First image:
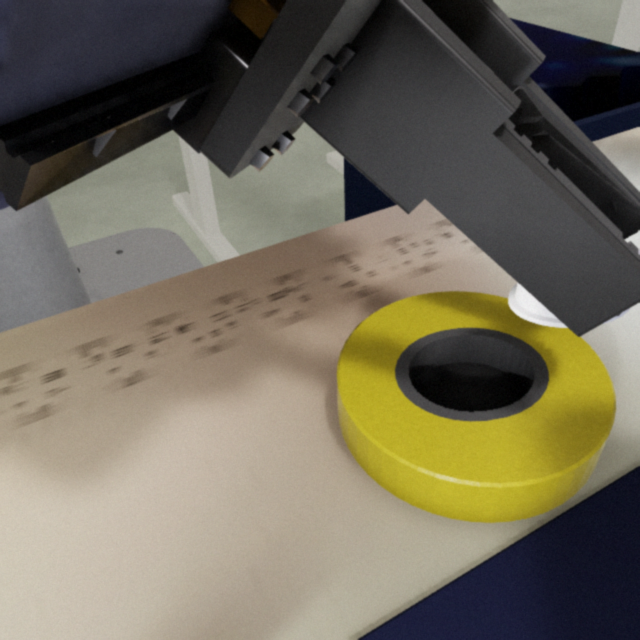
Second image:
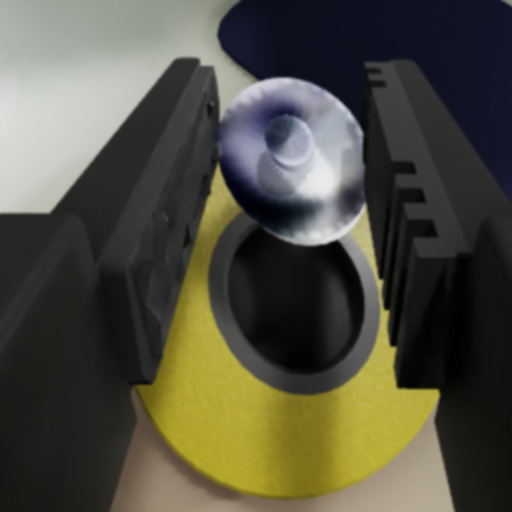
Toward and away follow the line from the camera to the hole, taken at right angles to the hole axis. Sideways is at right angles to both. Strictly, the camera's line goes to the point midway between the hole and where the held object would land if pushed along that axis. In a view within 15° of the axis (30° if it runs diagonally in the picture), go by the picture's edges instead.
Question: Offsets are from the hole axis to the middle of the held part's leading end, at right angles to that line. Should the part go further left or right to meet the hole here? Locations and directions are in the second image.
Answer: right
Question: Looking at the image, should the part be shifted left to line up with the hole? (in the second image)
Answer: No
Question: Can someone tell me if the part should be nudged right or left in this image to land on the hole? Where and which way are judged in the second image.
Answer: It should be nudged right.
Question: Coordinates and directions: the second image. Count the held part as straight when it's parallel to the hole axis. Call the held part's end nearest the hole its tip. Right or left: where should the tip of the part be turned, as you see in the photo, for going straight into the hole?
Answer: left
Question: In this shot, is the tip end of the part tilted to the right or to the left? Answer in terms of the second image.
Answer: It's tilted to the right.
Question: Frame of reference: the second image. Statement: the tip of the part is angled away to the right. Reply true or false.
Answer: true
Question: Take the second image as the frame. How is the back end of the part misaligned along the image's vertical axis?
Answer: Tilted down
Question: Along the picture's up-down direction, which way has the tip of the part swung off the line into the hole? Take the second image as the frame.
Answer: Upward
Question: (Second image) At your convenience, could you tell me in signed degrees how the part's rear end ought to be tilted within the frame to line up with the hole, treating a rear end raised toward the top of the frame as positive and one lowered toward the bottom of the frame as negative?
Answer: +7°
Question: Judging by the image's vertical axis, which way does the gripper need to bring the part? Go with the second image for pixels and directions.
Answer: Down
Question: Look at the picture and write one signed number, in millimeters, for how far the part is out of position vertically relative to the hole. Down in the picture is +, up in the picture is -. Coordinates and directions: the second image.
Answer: -17 mm
